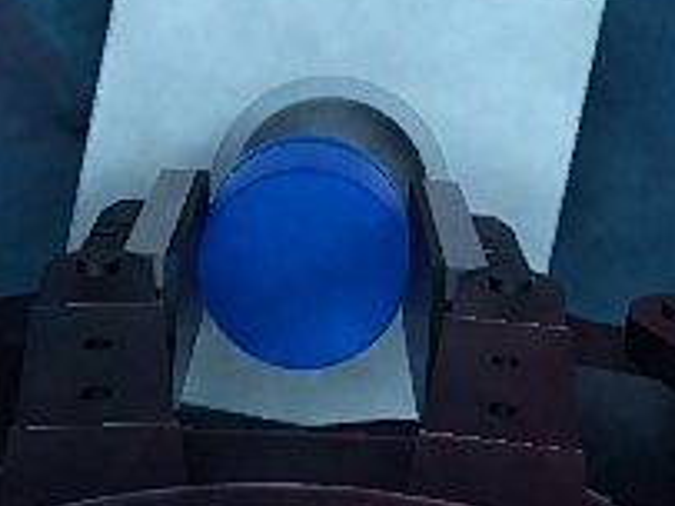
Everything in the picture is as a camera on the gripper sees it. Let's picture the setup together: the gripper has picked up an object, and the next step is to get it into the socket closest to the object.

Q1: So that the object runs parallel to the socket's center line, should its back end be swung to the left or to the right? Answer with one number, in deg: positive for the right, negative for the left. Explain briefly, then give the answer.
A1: Leading end at (307, 230)
10 mm back along its center line: (306, 255)
If it were straight, that would be at (305, 249)
The difference has a component of 0.6 px to the right
At about 7.11 px/mm, that's 0.6 / 7.11 = 0.1 mm
Its back end leans asin(0.1 / 10) = 1° that way, so its leading end points to the left
So: -1
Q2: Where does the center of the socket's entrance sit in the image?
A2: (329, 196)
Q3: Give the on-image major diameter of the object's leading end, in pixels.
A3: 201
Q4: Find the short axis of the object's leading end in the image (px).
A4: 192
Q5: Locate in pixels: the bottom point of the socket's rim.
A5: (329, 294)
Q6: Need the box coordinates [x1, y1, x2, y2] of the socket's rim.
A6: [230, 97, 429, 293]
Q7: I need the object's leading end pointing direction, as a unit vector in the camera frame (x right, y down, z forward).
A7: [-0.03, -0.15, 0.99]
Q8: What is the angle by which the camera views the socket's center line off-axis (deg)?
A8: 14
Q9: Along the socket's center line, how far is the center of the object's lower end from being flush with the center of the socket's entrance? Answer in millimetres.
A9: Unclear when looking along the axis: about 16 to 38 mm. A side view would help.
